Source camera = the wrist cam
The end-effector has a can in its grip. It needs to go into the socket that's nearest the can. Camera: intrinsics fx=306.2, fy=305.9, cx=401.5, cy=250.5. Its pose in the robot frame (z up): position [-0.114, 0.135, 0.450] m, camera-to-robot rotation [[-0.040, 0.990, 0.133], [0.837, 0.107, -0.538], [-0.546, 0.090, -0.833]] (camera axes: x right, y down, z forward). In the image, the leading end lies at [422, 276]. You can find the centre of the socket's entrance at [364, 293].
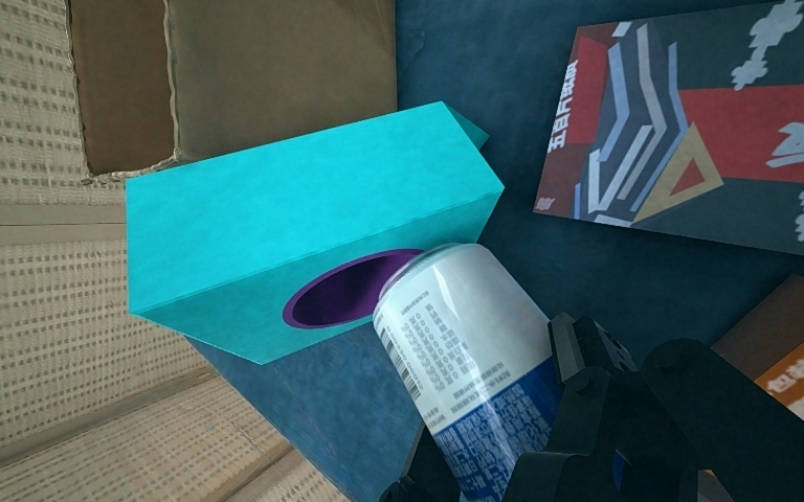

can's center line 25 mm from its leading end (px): [452, 319]
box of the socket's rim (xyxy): [292, 254, 427, 325]
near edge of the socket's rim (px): [344, 268]
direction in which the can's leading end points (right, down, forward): [-0.50, -0.73, 0.47]
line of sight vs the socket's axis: 70°
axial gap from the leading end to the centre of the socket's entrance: 5.7 mm
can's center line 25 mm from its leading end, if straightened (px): [446, 323]
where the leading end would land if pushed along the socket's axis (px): [417, 266]
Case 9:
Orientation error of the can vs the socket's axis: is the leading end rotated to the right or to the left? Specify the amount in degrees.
left, 7°
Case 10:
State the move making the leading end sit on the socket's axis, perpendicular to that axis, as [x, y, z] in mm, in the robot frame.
[14.7, -21.7, 14.5]
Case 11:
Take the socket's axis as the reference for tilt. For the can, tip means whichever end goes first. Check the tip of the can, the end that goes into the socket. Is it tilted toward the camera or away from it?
Away from it
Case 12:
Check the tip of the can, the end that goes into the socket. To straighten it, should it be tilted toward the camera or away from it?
Toward the camera
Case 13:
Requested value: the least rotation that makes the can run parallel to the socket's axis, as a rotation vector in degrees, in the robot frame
[2, 0, -8]
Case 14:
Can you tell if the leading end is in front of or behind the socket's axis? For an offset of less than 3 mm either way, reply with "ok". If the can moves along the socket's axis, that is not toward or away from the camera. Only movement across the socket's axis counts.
in front
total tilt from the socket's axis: 8°
